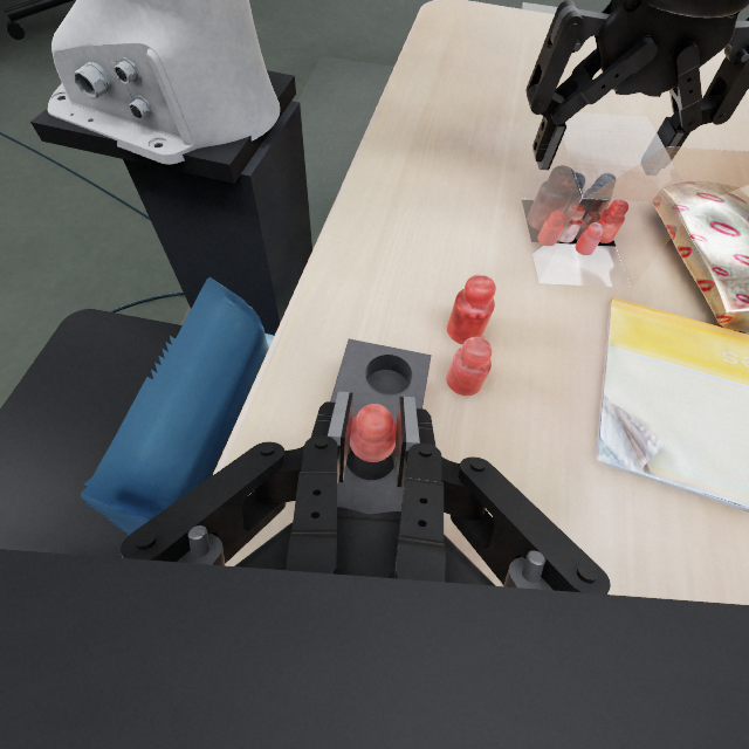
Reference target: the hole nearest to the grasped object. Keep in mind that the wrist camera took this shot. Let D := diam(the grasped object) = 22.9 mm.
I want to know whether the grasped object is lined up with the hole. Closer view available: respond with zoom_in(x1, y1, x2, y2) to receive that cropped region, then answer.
zoom_in(290, 390, 420, 520)
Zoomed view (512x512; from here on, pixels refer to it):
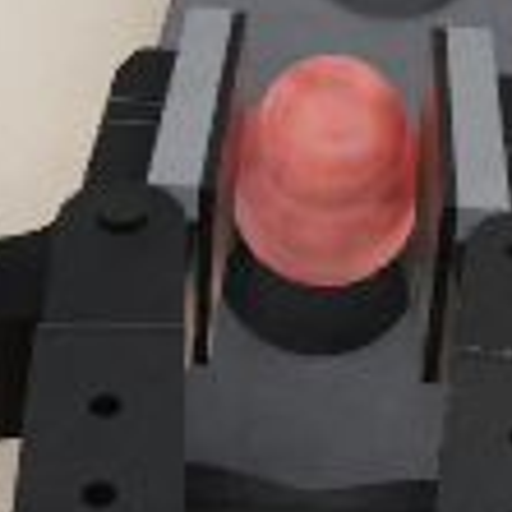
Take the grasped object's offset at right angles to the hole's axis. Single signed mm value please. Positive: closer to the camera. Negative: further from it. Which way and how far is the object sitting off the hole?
3.0
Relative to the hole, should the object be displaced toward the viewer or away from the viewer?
Away from the viewer
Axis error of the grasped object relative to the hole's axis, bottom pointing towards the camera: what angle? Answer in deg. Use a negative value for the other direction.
-5
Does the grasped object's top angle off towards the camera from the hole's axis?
yes
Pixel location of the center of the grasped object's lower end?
(325,197)
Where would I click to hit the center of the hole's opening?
(318,256)
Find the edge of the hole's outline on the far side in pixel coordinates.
(329,161)
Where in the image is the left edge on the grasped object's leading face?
(233,186)
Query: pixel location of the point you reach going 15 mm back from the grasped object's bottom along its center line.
(328,156)
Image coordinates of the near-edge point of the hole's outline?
(306,356)
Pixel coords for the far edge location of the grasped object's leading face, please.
(335,111)
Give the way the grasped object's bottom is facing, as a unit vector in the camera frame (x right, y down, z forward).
[-0.03, 0.44, 0.90]
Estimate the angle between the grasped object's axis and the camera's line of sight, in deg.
18
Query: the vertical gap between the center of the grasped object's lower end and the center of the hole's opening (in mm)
27.4
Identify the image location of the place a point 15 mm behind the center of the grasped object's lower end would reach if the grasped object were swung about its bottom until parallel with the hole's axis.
(331,146)
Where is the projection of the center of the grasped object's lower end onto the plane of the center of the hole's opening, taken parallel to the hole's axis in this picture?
(315,276)
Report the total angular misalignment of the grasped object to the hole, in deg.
5
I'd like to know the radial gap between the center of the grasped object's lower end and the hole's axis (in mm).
3.0
